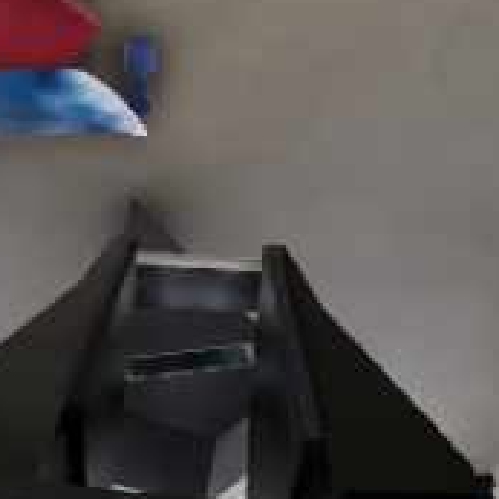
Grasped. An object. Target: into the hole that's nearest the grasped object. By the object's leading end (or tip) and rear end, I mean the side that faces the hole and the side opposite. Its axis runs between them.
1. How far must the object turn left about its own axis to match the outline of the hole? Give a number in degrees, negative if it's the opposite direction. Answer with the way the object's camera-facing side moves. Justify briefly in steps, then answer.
Across its leading end, its midline runs from (133, 298) to (261, 304)
Matched to the hole, that would run from (134, 306) to (258, 297)
So it's rolled about 11° left
Answer: -11
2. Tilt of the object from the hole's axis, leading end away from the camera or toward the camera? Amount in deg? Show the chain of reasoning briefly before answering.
If it were straight, the object would be seen about 49° from end-on
It's seen about 56° from end-on
Its rear end leans 56 - 49 = 7° away from the camera, so its leading end points toward the camera
Answer: 7° toward
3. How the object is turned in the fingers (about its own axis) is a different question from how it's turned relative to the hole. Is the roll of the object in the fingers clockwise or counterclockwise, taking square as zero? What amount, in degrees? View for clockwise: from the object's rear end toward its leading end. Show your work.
Across its leading end, its midline runs from (133, 298) to (261, 304)
Square in the fingers, that would run from (133, 294) to (261, 308)
So it's rolled about 6° counterclockwise
Answer: 6° counterclockwise
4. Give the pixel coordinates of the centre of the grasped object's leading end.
(198, 301)
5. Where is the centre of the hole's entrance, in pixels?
(189, 362)
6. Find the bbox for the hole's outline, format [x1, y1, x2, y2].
[126, 345, 251, 379]
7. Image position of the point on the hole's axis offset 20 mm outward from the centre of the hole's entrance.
(197, 302)
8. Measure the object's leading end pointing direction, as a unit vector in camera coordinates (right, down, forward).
[-0.14, 0.85, 0.50]
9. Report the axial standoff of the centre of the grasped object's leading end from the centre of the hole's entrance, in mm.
20.3
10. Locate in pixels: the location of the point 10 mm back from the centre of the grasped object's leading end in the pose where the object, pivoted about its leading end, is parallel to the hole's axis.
(202, 268)
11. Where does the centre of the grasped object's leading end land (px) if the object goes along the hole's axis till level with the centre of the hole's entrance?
(190, 361)
